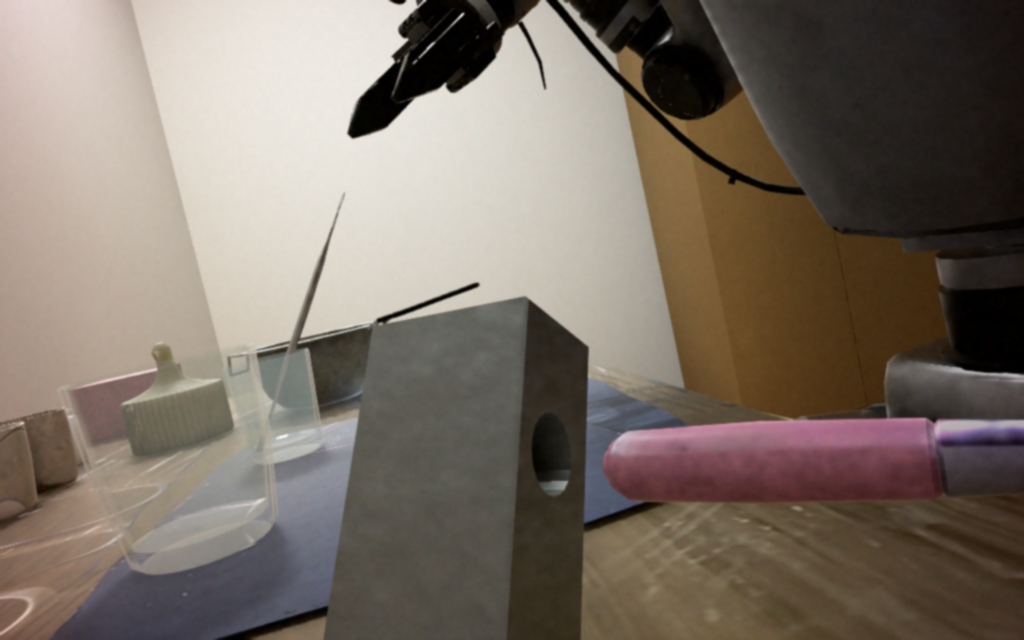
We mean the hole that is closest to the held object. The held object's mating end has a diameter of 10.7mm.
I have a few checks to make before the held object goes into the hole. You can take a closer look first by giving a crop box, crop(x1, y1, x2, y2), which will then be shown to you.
crop(390, 90, 940, 640)
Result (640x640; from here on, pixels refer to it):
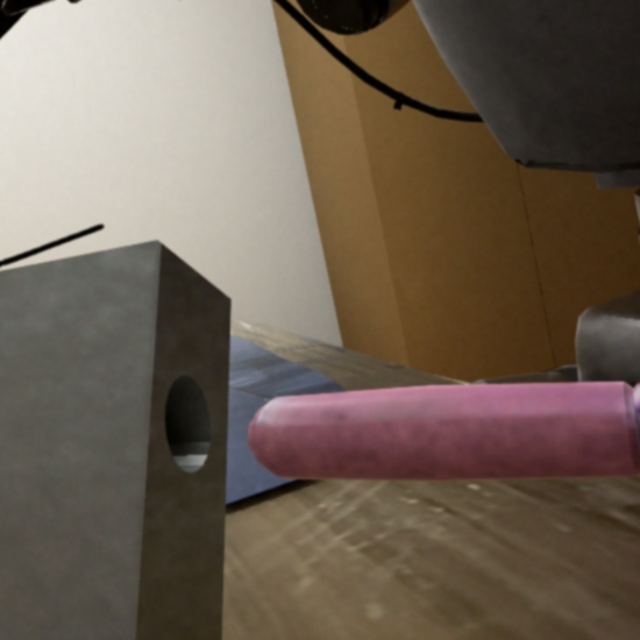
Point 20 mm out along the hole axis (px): [319, 414]
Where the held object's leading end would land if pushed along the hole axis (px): [167, 443]
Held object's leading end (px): [254, 438]
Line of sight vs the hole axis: 62°
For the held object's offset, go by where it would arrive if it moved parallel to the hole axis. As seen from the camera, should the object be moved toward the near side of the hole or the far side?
far
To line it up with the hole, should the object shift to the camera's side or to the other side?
the other side
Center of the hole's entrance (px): [188, 423]
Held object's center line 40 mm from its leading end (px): [596, 429]
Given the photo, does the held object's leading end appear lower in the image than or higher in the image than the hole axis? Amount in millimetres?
Lower, 2.5 mm
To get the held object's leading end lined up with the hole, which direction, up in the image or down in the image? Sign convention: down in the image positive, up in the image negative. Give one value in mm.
-2.5
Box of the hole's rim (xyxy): [164, 375, 210, 472]
